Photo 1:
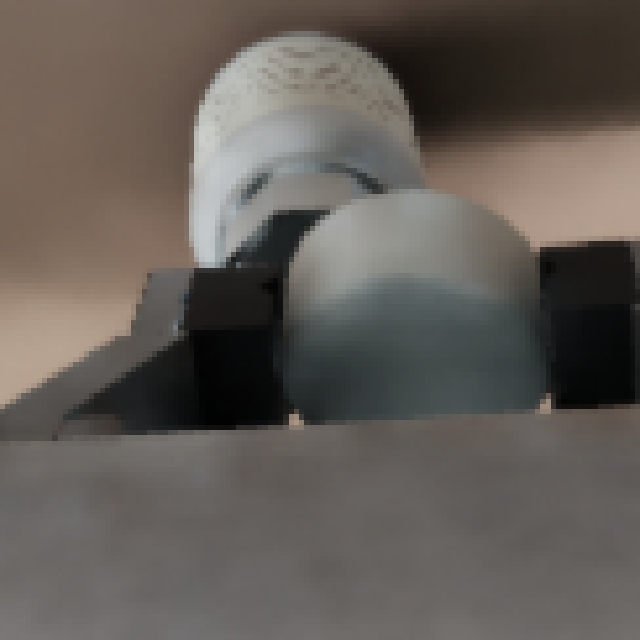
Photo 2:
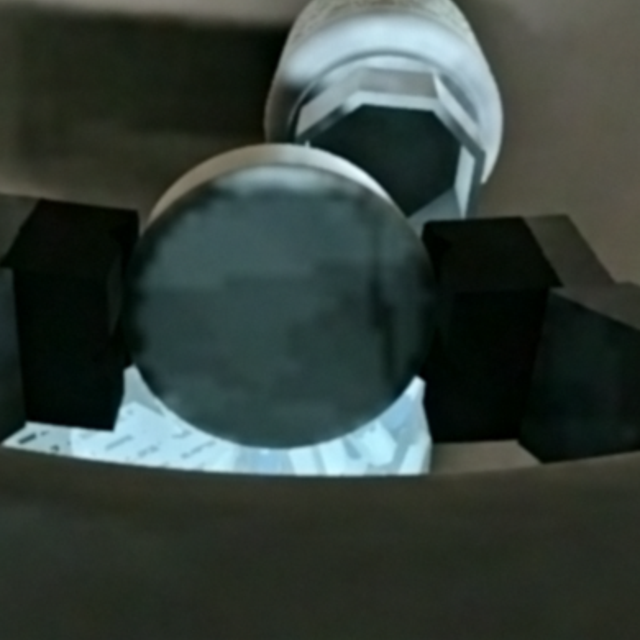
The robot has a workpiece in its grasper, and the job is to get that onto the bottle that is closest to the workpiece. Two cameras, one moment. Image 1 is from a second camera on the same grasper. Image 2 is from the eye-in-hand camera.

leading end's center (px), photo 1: [415, 288]
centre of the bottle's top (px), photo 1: [317, 291]
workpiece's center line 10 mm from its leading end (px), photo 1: [414, 350]
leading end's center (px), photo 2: [275, 275]
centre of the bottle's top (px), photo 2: [386, 183]
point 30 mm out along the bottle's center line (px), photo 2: [391, 318]
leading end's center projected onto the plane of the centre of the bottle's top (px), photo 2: [286, 222]
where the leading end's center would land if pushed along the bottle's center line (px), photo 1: [404, 237]

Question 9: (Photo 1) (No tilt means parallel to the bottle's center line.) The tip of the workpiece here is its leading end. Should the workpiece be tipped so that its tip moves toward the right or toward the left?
Its tip should move toward the left.

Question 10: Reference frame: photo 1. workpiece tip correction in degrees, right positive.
-8

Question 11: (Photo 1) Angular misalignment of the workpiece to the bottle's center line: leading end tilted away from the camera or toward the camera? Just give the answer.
toward

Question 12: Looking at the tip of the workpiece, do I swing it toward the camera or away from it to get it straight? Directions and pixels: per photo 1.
Away

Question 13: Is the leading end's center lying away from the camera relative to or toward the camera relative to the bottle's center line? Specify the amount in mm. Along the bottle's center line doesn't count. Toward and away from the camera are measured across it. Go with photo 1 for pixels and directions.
toward, 5.7 mm

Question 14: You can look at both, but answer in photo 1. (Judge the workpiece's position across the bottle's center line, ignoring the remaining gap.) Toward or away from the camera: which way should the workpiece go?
Away from the camera

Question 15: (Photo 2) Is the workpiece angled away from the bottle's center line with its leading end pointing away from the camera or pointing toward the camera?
away

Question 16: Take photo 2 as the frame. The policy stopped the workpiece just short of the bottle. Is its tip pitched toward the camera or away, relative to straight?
Its tip is pitched away from the camera.
